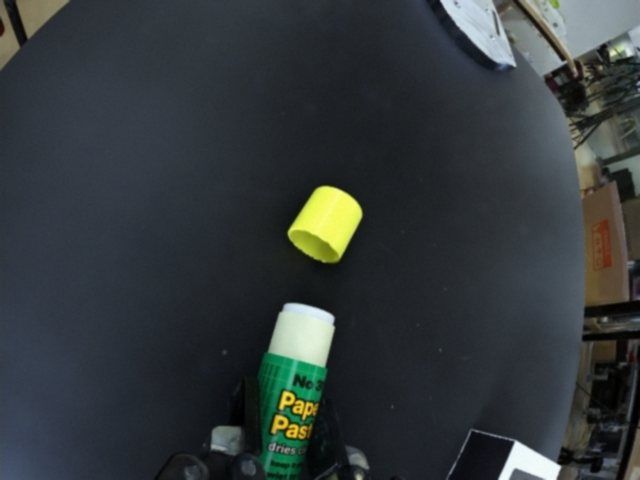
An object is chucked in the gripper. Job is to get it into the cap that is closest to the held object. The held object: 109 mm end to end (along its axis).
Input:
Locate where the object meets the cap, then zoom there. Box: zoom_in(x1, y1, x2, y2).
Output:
zoom_in(140, 130, 490, 480)
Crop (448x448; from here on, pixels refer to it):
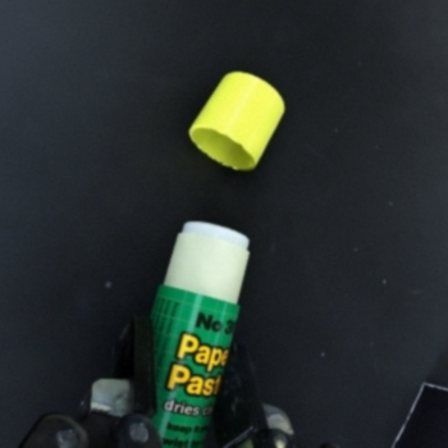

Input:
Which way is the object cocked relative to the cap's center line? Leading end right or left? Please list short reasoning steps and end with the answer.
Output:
Leading end at (216,231)
50 mm back along its center line: (181,362)
If it were straight, that would be at (150,349)
The difference has a component of 33.3 px right
At about 2.84 px/mm, that's 33.3 / 2.84 = 11.7 mm
Its back end leans asin(11.7 / 50) = 14° that way, so its leading end points left
So: Left

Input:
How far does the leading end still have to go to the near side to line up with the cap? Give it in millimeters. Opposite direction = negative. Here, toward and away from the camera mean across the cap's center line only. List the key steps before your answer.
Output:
Leading end at (216,231), cap at (221,149)
Gap along the axis ≈ 30.9 mm
Pushed straight in, it lands at (253,164)
Its miss has a component of 2.9 px to the near side
Scale that way ≈ 0.94 px/mm
Offset = 2.9 / 0.94 = 3.1 mm
So: -3.1
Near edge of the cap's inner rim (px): (227,136)
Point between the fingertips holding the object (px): (179,344)
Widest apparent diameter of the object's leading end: 67 px
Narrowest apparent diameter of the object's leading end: 13 px
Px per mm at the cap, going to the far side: 0.9
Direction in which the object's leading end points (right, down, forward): [0.24, -0.88, 0.41]
